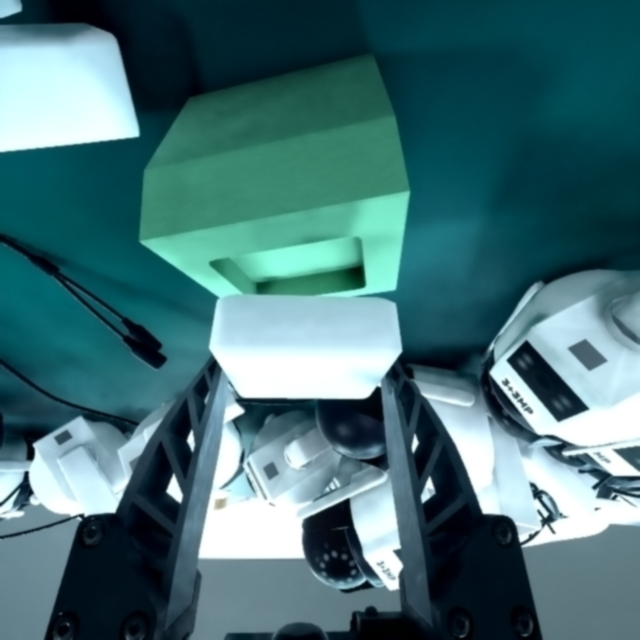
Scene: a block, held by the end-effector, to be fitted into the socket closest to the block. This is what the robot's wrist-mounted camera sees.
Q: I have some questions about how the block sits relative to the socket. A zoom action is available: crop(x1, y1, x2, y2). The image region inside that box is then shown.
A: crop(100, 170, 460, 530)
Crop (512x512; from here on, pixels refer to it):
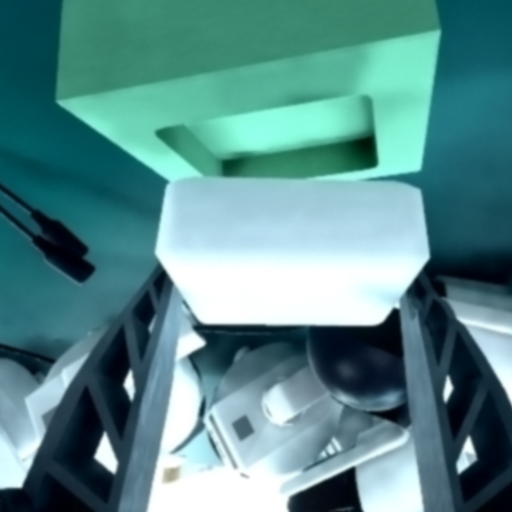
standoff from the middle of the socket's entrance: 28.6 mm

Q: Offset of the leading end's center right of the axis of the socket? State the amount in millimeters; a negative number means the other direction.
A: 2.0

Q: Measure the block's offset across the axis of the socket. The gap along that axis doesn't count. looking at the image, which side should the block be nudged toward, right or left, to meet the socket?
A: left

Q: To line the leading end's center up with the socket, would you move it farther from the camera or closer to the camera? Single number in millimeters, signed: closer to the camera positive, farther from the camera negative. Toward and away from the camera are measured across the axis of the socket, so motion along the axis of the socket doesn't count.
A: -15.2
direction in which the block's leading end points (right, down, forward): [-0.01, -0.88, 0.47]
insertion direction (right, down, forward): [-0.09, -0.96, 0.28]

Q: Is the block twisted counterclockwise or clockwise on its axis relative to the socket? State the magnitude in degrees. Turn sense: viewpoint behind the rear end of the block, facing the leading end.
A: clockwise, 14 deg

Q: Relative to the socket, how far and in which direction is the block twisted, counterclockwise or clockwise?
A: It's twisted 14° clockwise.
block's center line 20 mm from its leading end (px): [292, 296]

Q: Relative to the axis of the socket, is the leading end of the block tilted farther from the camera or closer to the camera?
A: farther

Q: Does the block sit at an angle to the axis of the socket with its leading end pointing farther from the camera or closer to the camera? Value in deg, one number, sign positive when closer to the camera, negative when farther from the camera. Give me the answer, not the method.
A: -12

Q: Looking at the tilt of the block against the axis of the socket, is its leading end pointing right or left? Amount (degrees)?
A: right, 5 deg

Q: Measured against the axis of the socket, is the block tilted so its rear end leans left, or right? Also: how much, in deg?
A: left, 5 deg
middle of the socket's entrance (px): [281, 151]
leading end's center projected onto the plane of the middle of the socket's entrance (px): [285, 129]
